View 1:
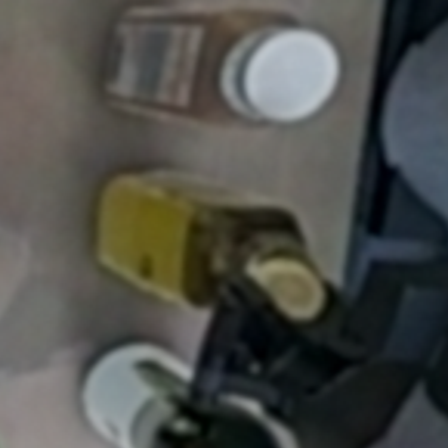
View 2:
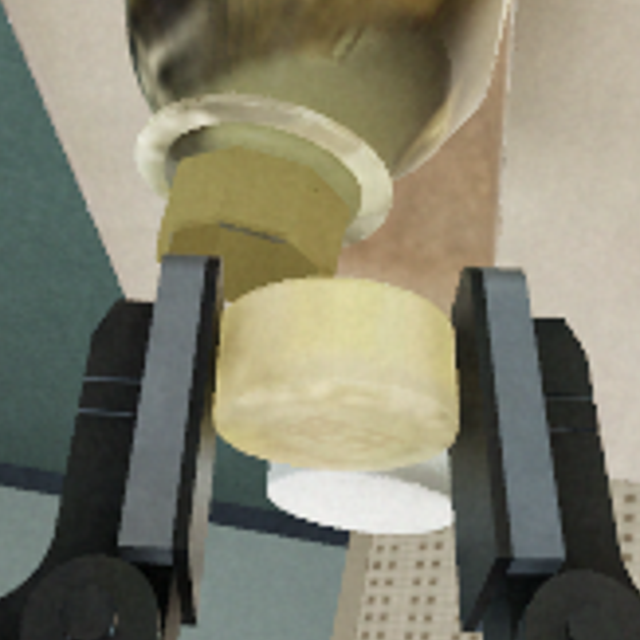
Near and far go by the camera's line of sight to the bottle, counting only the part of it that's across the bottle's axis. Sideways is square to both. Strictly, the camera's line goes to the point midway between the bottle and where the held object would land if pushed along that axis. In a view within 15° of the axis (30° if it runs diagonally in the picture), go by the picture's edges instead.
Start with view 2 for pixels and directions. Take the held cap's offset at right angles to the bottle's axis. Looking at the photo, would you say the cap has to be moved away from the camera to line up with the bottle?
Yes

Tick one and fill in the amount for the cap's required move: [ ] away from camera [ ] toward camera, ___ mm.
Away from camera, 2.3 mm

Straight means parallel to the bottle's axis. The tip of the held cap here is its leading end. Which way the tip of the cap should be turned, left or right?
It should be turned to the right.

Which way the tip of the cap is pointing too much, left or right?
It points too much to the left.

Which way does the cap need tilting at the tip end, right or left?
Right

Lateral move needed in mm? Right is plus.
-13.4 mm

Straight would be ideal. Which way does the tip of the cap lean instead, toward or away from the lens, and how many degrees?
Away from the lens, 1.8°
